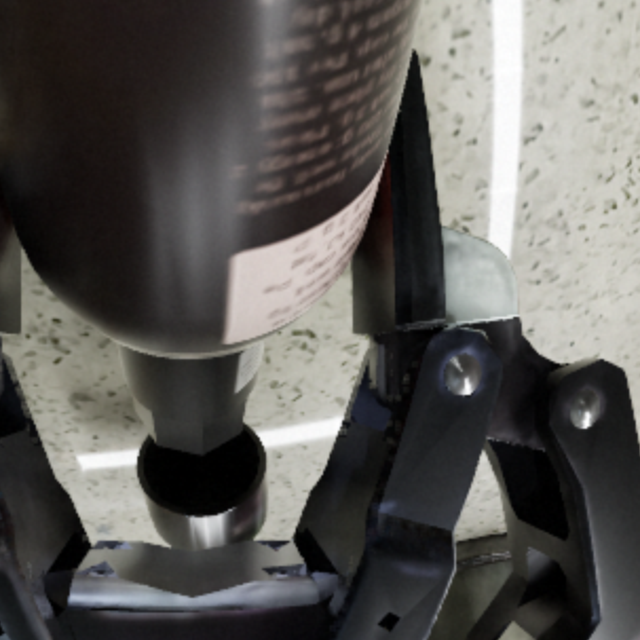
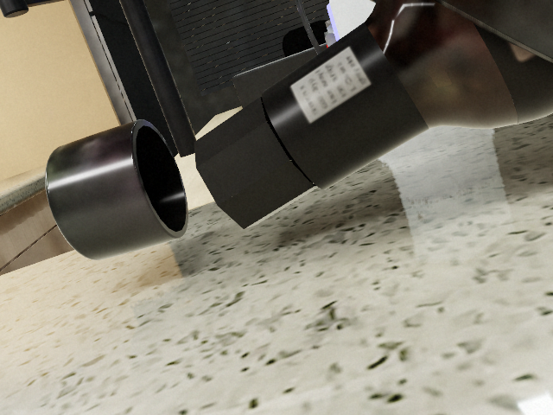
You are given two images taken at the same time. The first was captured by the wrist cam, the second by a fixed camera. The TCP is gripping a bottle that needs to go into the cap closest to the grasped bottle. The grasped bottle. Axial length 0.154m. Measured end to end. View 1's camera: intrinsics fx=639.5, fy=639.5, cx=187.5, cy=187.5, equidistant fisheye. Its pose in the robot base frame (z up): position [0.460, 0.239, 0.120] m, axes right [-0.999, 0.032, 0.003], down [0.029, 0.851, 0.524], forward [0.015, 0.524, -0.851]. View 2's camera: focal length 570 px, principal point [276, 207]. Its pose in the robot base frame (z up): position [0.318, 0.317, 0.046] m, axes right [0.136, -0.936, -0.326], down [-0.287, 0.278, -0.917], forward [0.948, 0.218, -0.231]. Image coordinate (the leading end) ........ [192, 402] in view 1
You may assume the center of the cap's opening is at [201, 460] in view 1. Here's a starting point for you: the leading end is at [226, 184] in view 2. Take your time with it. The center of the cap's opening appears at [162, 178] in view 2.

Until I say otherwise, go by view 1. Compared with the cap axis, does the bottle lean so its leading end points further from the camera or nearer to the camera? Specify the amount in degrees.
Further, 17°

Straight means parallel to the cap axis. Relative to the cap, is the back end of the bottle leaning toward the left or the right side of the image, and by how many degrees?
Toward the right side, 3 degrees

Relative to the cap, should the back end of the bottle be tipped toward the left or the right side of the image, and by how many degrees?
Toward the left side, 3 degrees
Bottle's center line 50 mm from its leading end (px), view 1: [190, 286]
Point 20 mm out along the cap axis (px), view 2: [232, 157]
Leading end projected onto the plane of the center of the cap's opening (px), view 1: [198, 440]
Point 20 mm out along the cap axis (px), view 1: [193, 412]

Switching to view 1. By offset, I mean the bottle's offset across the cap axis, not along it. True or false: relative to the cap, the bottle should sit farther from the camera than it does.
False
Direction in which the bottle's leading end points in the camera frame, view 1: [0.02, 0.69, 0.73]
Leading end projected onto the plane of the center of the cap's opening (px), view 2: [171, 201]
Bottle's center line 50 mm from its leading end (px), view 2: [389, 79]
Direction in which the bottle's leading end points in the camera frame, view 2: [-0.82, 0.50, 0.28]

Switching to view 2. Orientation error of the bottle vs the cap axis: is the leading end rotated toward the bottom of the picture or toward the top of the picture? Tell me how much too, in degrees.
Down, 15°

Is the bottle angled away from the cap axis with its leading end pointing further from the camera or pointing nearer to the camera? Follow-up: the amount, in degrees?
Further, 7°
